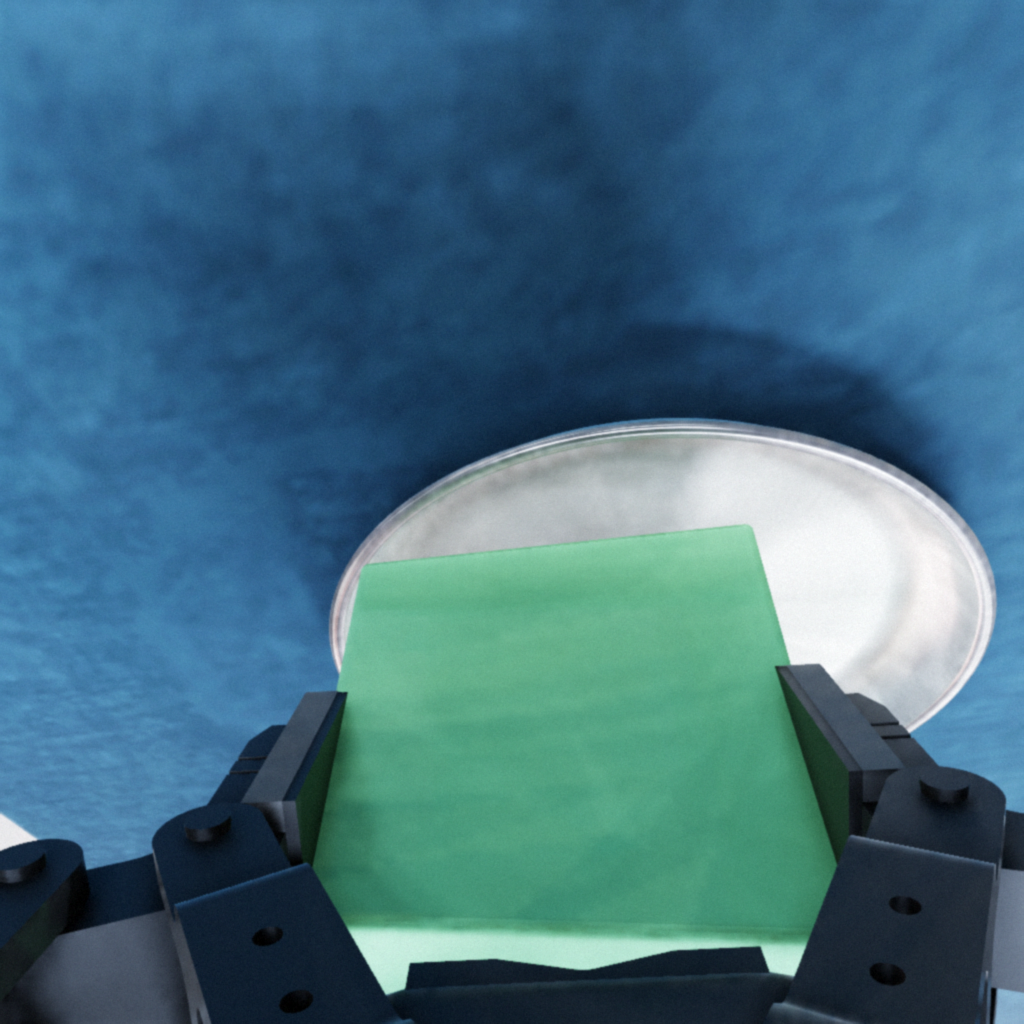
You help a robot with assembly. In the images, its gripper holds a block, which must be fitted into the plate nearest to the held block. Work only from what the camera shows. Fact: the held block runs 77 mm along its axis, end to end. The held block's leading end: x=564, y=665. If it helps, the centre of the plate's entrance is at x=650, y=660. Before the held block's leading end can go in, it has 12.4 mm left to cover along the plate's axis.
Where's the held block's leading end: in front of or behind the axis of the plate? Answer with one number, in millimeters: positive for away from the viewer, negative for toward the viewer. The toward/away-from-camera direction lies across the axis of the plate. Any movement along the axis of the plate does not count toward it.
-19
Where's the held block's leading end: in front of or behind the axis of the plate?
In front
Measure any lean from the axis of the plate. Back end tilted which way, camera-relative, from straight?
Toward the camera.
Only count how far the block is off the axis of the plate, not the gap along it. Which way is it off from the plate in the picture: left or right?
Left
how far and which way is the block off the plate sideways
18 mm left
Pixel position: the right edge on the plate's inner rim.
x=967, y=644
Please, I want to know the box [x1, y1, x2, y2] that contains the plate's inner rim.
[344, 440, 972, 797]
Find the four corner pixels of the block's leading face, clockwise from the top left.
x=356, y=559, x=751, y=520, x=740, y=756, x=407, y=786
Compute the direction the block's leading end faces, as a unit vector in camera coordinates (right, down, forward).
[-0.04, -0.55, 0.84]
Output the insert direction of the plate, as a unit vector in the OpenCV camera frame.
[0.01, -0.74, 0.67]
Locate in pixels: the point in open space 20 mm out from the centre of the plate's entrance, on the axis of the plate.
x=658, y=743
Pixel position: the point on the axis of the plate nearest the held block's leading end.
x=655, y=710
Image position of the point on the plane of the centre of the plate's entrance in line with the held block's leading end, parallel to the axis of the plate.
x=562, y=614
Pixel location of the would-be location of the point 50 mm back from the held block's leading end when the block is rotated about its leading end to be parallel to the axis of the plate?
x=571, y=928
